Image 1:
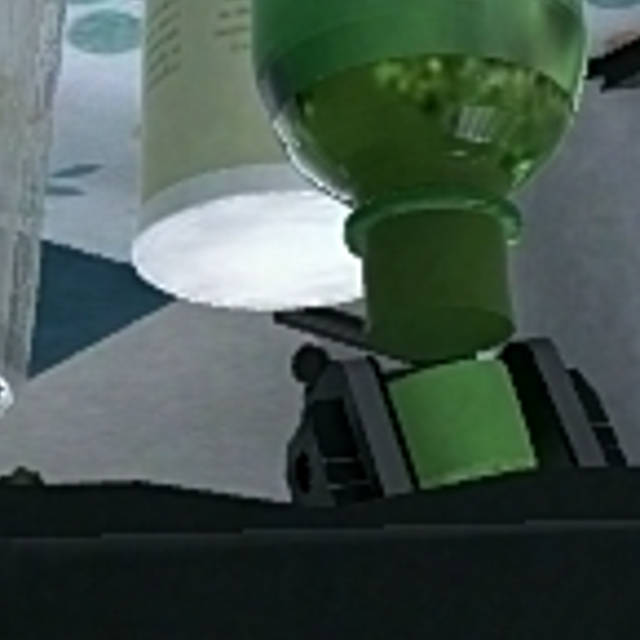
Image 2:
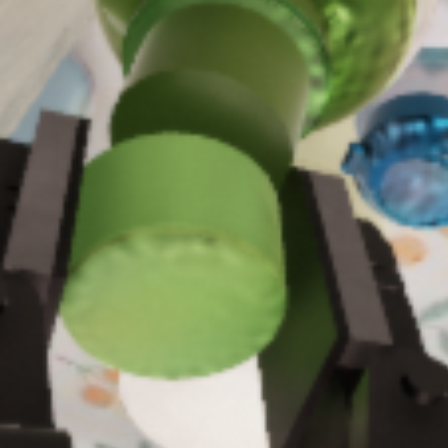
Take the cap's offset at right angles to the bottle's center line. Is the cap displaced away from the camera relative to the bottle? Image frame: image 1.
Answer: Yes
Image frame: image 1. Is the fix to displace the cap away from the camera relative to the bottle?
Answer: No
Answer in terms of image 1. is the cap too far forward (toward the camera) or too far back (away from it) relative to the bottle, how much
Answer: too far back, 5.4 mm
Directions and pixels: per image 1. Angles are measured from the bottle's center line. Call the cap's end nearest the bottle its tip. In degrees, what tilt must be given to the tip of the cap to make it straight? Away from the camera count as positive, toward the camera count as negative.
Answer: +3°
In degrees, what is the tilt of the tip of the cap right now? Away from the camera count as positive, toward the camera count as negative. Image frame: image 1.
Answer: -3°
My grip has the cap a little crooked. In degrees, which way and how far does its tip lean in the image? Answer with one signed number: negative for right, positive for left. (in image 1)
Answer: 14°
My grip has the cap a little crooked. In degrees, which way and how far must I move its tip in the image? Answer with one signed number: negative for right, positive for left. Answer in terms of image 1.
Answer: -14°
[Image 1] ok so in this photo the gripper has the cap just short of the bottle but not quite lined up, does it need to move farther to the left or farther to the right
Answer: farther to the right
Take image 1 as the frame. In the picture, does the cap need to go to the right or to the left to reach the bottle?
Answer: It needs to go to the right.
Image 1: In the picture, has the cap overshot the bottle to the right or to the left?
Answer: It has overshot to the left.
